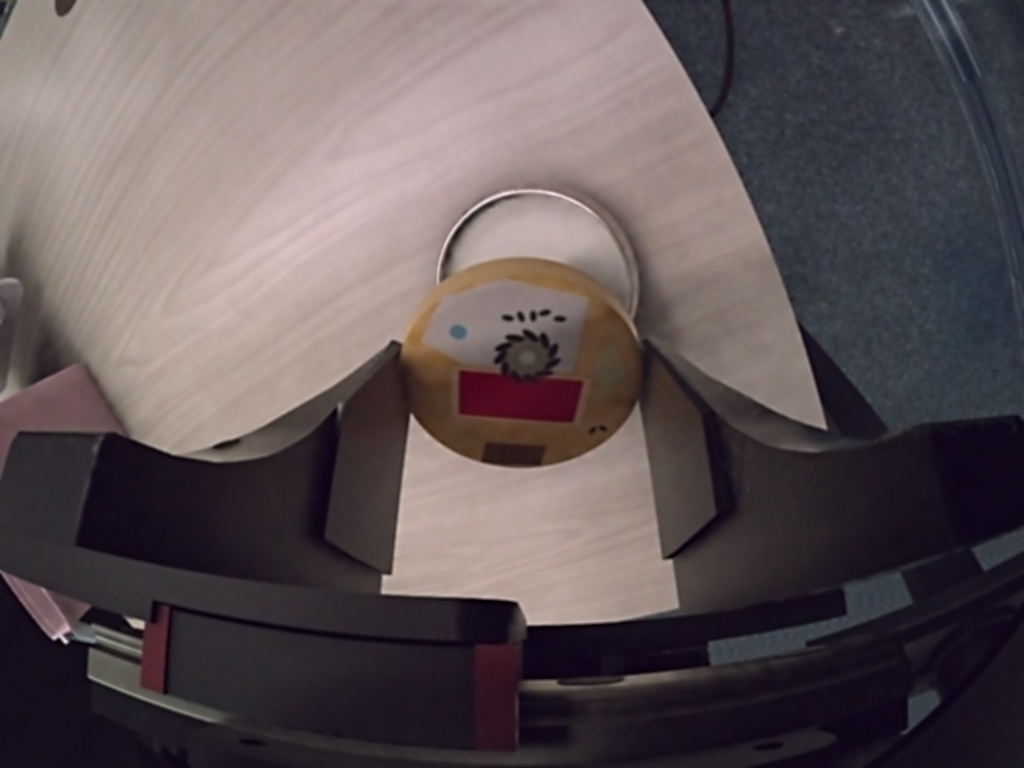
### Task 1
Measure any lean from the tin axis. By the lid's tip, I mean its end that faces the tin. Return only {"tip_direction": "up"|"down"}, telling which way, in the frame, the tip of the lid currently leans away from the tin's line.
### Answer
{"tip_direction": "up"}
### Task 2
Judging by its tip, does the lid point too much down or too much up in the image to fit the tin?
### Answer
up
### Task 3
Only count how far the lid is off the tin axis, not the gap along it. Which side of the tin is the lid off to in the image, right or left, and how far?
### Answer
Right, 2.7 mm
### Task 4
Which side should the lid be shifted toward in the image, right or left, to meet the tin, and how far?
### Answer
Left, 2.7 mm
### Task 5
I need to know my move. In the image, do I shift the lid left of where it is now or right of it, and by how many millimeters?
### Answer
Left of it, 2.7 mm
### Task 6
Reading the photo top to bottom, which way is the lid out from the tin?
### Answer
Toward the bottom
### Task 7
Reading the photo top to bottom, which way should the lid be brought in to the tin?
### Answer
Toward the top
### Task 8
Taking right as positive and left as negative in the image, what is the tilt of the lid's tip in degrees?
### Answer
-13°
